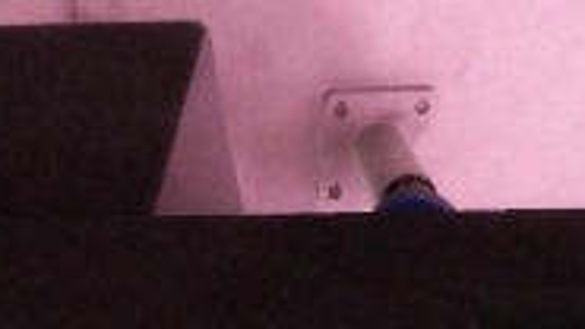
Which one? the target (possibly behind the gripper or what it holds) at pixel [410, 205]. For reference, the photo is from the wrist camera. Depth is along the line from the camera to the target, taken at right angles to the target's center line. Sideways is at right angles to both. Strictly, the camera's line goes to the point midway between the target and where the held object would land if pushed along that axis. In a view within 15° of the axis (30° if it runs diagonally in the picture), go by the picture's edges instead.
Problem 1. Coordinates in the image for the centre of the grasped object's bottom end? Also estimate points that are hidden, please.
[414, 242]

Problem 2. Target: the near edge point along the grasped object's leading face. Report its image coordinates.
[390, 192]

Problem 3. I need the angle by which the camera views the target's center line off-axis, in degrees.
35

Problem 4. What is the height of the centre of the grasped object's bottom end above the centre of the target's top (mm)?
2.2

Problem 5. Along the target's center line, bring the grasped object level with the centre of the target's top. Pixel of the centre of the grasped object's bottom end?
[409, 232]

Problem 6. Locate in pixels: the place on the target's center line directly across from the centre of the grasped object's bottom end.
[415, 214]

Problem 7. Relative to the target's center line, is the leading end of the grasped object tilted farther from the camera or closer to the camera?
farther

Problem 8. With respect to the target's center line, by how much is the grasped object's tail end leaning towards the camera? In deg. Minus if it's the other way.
15

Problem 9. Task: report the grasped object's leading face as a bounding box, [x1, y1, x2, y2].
[360, 186, 468, 298]

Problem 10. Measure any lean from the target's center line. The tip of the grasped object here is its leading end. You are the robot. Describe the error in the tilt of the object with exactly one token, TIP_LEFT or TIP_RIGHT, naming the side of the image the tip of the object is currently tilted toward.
TIP_RIGHT

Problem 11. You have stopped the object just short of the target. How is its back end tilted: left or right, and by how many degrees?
Left, 10°

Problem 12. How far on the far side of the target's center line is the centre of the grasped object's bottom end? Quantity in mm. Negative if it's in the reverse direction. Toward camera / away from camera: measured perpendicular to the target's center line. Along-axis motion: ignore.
3.4
